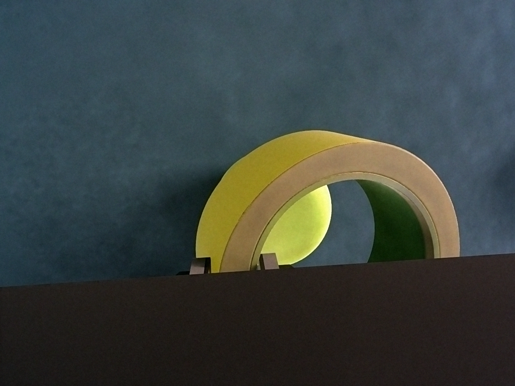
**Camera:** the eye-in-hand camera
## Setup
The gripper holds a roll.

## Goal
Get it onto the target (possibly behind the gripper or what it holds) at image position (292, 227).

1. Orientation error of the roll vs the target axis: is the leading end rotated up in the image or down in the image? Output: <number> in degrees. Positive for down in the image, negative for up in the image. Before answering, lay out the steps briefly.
Leading end at (303, 237)
30 mm back along its center line: (329, 258)
If it were straight, that would be at (330, 263)
The difference has a component of 5.0 px up in the image
At about 2.16 px/mm, that's 5.0 / 2.16 = 2.3 mm
Its tail end leans asin(2.3 / 30) = 4° that way, so its leading end points down in the image
Final answer: 4
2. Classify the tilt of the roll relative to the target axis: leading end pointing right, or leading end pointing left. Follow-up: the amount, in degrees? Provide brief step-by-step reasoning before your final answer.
Leading end at (303, 237)
30 mm back along its center line: (329, 258)
If it were straight, that would be at (330, 263)
The difference has a component of 1.3 px left
At about 2.17 px/mm, that's 1.3 / 2.17 = 0.6 mm
Its tail end leans asin(0.6 / 30) = 1° that way, so its leading end points right
Final answer: right, 1°
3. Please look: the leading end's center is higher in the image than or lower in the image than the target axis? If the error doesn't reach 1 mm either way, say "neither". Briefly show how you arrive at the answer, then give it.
Leading end at (303, 237), target at (292, 227)
Gap along the axis ≈ 10.9 mm
Pushed straight on, it lands at (295, 230)
Its miss has a component of 2.7 px down in the image
Scale that way ≈ 1.88 px/mm
Offset = 2.7 / 1.88 = 1.4 mm
Final answer: lower
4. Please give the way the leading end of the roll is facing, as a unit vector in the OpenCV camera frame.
[-0.27, -0.20, 0.94]
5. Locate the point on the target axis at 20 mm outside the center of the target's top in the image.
(308, 242)
